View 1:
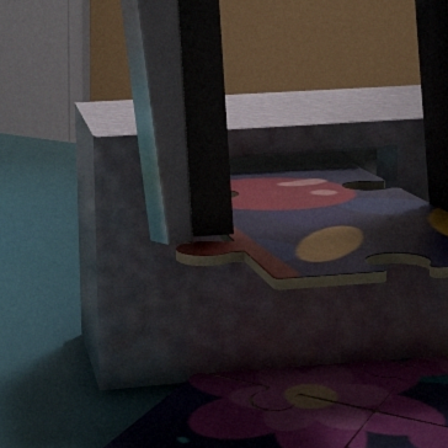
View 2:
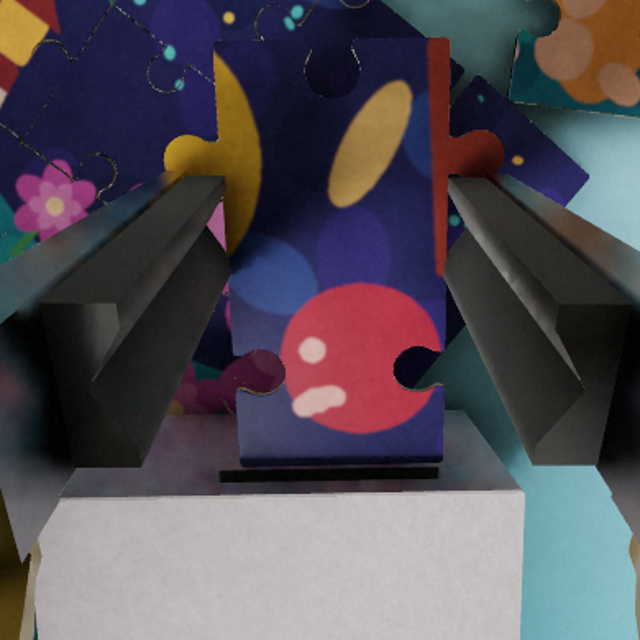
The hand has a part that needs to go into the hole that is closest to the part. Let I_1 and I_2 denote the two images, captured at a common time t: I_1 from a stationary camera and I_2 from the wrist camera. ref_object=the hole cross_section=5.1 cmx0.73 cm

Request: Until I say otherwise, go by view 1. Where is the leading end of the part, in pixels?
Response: [263, 175]

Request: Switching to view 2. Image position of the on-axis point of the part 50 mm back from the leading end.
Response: [336, 241]

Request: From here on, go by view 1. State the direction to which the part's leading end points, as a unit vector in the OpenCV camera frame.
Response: [-0.21, -0.14, 0.97]

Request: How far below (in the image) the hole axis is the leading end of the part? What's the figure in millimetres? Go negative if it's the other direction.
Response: 0.2

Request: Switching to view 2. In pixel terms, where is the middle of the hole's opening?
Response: [329, 474]

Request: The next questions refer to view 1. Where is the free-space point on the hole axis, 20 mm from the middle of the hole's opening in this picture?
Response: [296, 194]

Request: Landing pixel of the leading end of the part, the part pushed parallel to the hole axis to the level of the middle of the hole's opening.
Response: [260, 172]

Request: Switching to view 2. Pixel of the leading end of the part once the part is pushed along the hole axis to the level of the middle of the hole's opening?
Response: [341, 473]

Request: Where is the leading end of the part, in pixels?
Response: [341, 463]

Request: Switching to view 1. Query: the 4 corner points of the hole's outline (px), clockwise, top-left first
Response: [163, 162], [377, 149], [376, 179], [164, 193]

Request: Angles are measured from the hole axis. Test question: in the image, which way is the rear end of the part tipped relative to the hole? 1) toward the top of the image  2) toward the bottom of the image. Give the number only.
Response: 1

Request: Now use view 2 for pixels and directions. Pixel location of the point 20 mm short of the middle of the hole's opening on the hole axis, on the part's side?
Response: [328, 388]

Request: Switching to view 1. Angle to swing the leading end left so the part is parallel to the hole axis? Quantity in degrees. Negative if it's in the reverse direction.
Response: -1

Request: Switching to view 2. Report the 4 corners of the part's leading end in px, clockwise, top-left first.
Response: [242, 463], [441, 459], [442, 463], [240, 467]

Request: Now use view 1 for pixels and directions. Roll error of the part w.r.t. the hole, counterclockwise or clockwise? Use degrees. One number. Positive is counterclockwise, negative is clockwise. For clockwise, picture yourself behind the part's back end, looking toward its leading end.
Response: -1

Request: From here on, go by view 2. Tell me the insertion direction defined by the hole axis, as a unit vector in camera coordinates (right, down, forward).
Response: [0.01, 0.99, 0.14]

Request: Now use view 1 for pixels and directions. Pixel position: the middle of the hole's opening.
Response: [272, 170]

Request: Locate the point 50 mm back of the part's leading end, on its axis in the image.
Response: [333, 222]

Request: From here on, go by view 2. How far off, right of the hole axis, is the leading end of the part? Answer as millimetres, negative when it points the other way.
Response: 2.8

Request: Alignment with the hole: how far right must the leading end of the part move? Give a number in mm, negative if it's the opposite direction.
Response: -2.8
